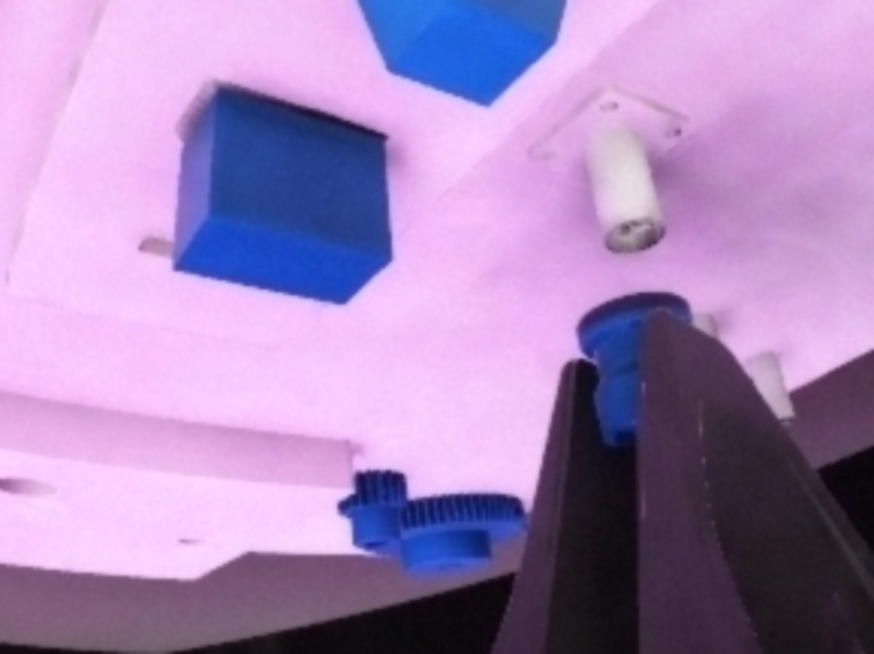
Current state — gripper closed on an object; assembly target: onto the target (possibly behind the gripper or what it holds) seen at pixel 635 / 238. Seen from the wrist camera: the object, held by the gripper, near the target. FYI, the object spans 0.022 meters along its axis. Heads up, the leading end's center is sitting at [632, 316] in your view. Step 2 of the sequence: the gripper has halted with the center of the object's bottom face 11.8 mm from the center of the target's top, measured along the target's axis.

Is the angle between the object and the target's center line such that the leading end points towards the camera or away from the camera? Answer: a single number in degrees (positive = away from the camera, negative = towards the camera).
-1
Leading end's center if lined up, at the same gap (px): [655, 319]
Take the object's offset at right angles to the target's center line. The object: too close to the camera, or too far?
Too close
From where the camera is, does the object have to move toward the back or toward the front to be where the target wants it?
back
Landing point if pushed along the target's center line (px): [612, 233]
